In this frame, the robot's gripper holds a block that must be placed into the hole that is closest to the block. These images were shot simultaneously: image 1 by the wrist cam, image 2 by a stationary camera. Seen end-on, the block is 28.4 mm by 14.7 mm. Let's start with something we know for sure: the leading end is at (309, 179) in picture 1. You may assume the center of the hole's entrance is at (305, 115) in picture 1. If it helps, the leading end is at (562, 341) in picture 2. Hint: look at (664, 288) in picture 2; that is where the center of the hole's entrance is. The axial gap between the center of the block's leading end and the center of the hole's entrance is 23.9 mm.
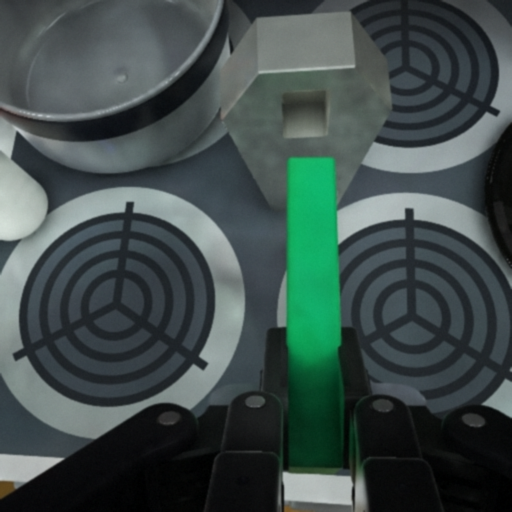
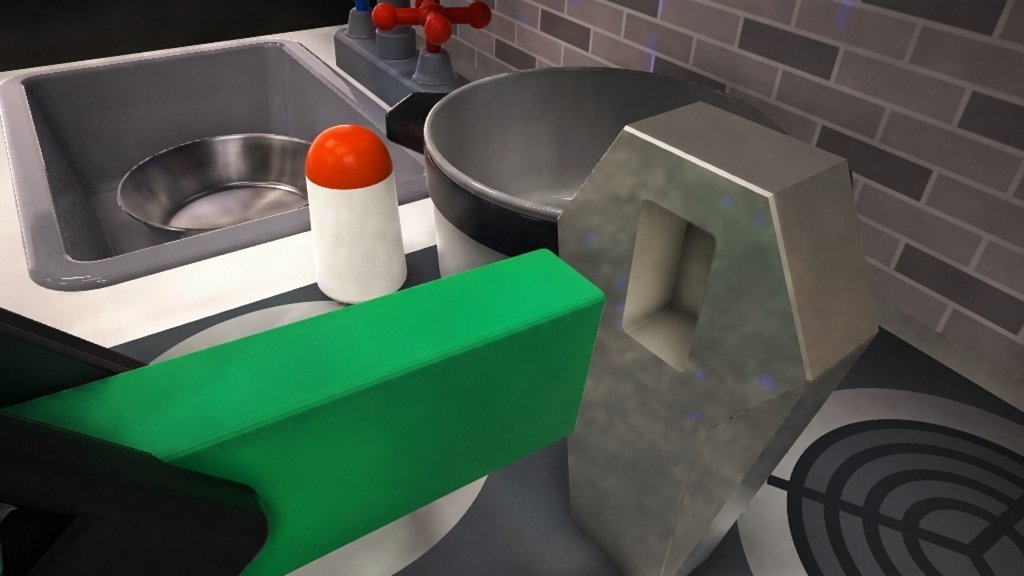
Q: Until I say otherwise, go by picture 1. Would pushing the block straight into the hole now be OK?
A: Not yet. Tilt the block's back end 2 degrees right and 5 degrees to the far side, pivoting on its leading end. Then slide it straight in.
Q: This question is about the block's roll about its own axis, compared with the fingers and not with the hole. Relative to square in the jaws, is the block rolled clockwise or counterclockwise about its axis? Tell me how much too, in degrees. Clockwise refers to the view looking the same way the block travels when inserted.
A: Clockwise, 2 degrees
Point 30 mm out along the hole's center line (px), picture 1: (310, 196)
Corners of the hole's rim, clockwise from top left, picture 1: (281, 91), (331, 88), (327, 136), (283, 138)
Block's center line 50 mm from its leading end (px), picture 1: (311, 327)
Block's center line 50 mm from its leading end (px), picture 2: (244, 468)
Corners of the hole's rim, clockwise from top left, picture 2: (643, 196), (718, 236), (683, 375), (621, 329)
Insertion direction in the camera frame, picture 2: [0.78, -0.35, 0.51]
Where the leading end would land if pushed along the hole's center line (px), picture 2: (663, 289)
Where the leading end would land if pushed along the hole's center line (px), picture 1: (305, 115)
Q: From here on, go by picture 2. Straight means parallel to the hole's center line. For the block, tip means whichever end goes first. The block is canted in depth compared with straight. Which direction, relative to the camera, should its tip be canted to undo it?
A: Toward the camera
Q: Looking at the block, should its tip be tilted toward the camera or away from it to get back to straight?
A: toward
